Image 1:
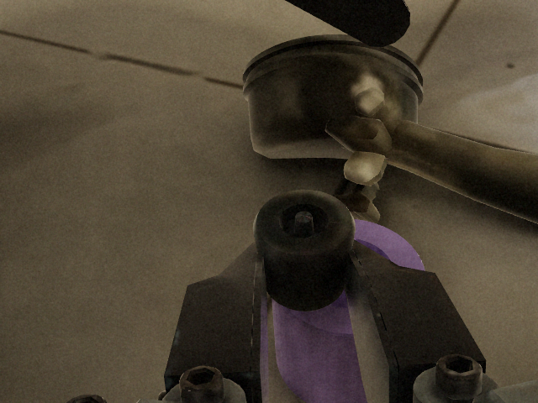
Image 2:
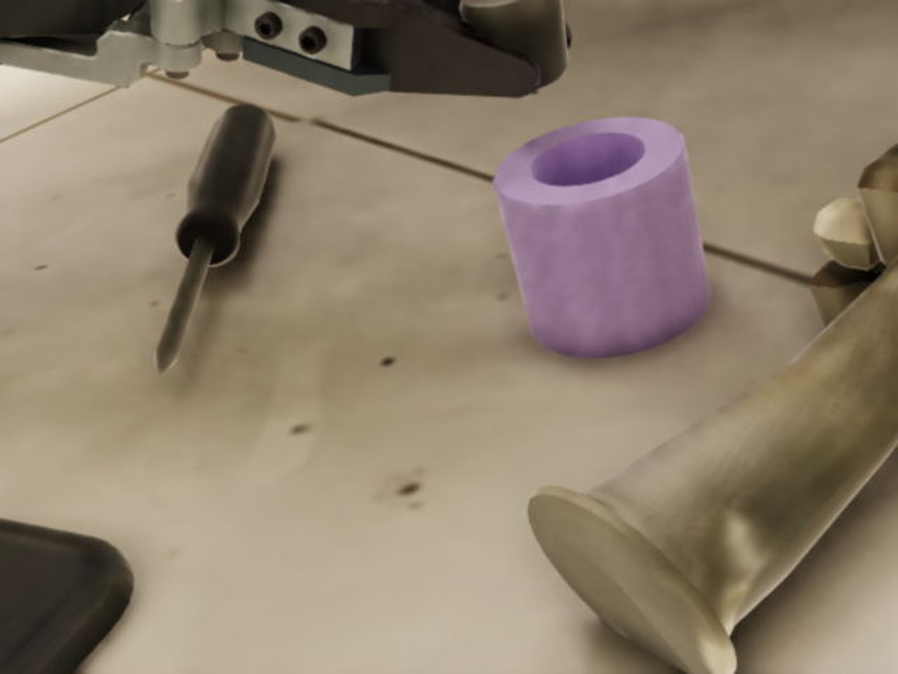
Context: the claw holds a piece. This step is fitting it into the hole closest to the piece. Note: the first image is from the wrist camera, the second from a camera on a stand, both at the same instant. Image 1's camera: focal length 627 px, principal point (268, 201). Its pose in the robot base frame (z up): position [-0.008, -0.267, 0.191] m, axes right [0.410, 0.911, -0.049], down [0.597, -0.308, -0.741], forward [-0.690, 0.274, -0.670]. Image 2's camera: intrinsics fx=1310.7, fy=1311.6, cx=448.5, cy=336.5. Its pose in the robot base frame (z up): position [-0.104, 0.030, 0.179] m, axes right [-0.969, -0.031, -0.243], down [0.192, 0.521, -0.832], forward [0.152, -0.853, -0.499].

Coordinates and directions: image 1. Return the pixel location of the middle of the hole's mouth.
(347, 271)
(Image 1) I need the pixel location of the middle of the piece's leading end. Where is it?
(304, 282)
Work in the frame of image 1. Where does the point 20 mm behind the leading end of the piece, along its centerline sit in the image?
(303, 216)
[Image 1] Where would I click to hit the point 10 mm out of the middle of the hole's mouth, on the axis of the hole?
(348, 243)
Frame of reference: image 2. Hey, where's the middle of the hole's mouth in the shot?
(587, 158)
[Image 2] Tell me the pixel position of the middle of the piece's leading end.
(527, 77)
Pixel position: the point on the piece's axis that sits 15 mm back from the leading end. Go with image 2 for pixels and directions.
(511, 7)
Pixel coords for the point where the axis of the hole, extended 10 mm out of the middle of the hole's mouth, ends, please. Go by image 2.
(577, 112)
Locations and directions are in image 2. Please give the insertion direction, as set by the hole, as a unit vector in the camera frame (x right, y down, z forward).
[0.24, 0.83, 0.50]
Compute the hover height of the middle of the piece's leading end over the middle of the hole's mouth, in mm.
13.4 mm
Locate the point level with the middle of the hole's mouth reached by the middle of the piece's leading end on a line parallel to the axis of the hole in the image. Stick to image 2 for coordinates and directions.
(541, 136)
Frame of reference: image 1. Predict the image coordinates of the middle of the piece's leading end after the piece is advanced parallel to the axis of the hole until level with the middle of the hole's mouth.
(305, 320)
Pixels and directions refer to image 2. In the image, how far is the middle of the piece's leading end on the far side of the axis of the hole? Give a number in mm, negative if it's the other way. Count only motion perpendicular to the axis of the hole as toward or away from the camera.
16.6
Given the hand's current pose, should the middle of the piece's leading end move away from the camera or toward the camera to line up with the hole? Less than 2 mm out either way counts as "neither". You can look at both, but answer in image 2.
Toward
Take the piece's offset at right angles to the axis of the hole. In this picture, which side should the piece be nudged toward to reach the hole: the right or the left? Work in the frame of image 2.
It should be nudged toward the right.
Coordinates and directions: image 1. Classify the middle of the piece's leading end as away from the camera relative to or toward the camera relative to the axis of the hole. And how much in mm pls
Toward, 15.7 mm
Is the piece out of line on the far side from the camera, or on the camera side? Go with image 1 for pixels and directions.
On the camera side, 15.7 mm.
